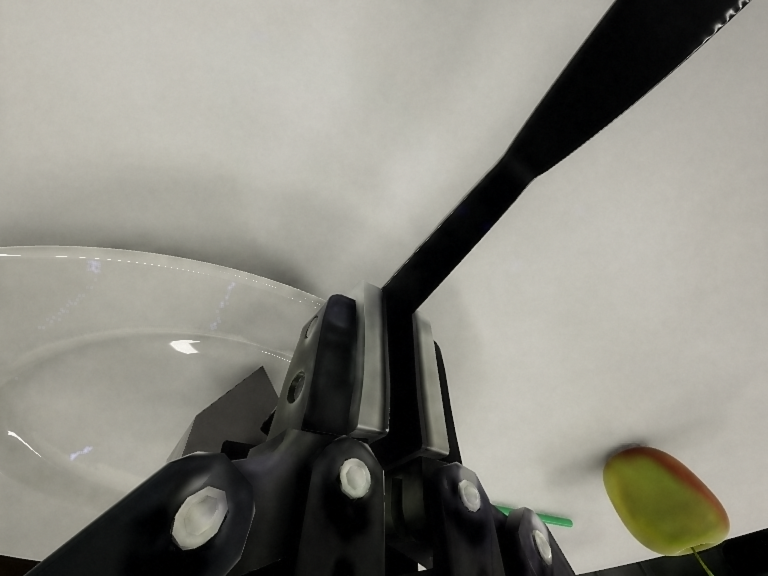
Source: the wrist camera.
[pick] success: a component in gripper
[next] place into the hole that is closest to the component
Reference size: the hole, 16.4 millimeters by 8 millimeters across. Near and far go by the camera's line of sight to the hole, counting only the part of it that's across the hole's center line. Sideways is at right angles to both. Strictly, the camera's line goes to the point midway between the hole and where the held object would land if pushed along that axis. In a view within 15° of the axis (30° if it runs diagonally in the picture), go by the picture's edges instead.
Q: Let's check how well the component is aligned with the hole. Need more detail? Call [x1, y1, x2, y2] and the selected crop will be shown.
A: [180, 380, 350, 550]
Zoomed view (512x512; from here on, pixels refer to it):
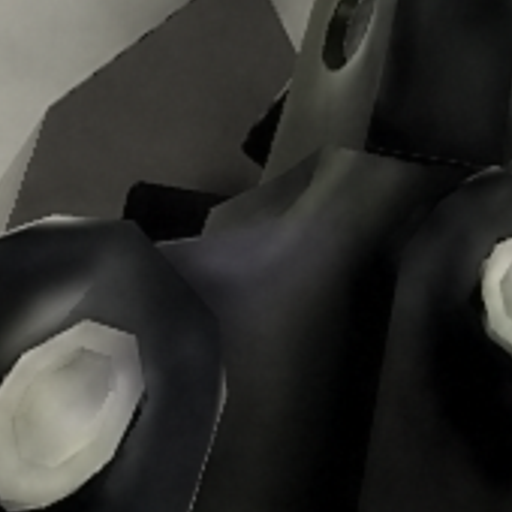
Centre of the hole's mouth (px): [197, 226]
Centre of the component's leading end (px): [281, 164]
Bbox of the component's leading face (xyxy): [235, 129, 326, 199]
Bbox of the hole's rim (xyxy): [111, 179, 271, 273]
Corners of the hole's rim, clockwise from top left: [131, 179], [271, 203], [261, 273], [111, 254]
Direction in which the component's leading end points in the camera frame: [-0.59, 0.69, 0.43]
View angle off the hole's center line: 30.4°
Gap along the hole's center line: 4 mm
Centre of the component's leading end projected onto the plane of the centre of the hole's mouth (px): [266, 181]

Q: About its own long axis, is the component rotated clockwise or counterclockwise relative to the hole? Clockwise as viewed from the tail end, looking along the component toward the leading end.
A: Clockwise

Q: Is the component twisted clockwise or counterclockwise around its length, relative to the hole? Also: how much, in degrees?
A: Clockwise, 21.7°

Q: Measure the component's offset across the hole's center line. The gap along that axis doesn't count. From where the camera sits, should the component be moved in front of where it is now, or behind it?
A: in front
